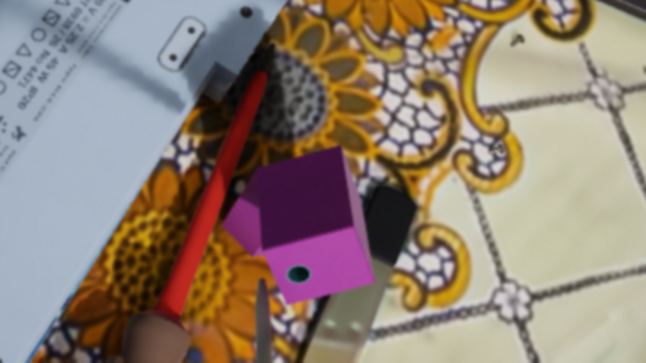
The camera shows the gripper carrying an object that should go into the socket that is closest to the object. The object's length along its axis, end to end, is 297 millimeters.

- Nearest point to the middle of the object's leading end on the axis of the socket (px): (299, 277)
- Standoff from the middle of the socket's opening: 1 mm
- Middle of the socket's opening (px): (298, 274)
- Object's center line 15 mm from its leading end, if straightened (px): (264, 320)

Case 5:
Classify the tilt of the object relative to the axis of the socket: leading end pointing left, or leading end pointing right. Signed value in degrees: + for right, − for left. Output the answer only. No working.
1
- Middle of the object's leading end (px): (262, 278)
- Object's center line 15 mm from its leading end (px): (263, 313)
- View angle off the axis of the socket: 44°

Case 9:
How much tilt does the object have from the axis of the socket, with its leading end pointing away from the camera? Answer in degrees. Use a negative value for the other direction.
10

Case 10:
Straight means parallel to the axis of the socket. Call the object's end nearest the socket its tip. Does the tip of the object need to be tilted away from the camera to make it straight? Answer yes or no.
no
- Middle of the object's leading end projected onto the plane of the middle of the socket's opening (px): (261, 276)
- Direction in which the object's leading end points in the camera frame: [0.00, -0.42, 0.91]
